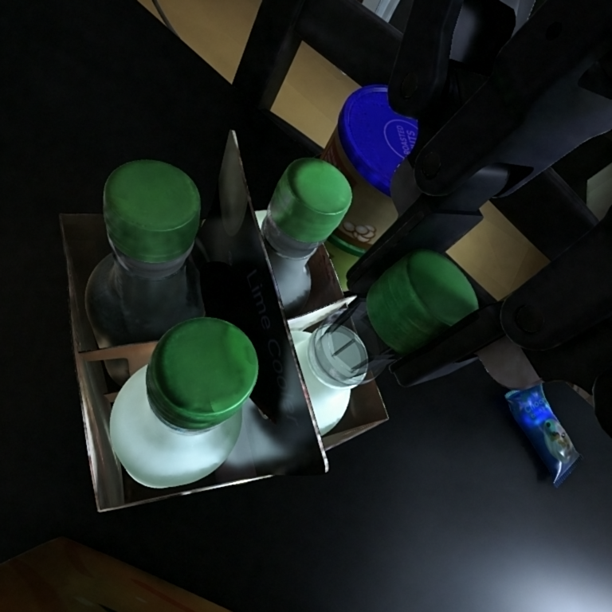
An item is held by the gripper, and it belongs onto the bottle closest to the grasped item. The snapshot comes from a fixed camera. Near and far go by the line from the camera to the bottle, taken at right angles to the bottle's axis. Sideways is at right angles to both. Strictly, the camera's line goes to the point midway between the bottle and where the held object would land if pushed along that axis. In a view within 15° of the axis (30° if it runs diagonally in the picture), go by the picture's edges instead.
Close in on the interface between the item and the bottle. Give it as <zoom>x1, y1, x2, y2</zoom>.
<zoom>310, 220, 480, 390</zoom>
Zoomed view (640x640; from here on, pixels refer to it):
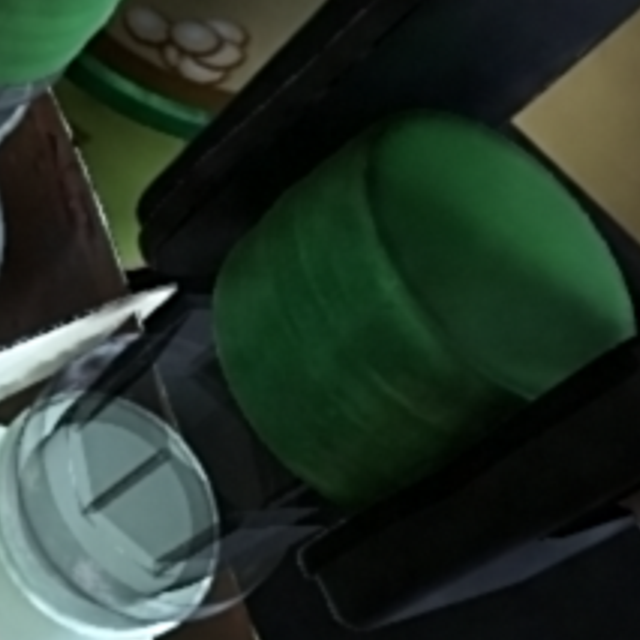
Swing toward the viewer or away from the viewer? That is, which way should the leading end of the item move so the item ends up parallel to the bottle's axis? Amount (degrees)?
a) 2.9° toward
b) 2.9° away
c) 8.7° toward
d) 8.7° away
d
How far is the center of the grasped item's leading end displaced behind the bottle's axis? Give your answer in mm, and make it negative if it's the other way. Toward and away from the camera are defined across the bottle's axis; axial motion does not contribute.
+3.8
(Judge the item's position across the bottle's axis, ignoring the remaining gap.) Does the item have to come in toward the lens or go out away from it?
in
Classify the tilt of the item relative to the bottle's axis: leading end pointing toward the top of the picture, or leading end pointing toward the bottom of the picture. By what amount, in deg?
down, 2.7°
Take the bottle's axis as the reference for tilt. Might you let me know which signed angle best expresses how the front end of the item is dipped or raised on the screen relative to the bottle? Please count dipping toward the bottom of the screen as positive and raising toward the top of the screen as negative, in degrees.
+2.7°
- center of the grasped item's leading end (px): (342, 372)
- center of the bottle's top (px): (254, 406)
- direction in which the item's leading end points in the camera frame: [-0.45, 0.51, 0.73]
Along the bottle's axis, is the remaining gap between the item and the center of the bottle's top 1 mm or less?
no
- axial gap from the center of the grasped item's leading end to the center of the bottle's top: 6.4 mm
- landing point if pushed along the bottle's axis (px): (297, 403)
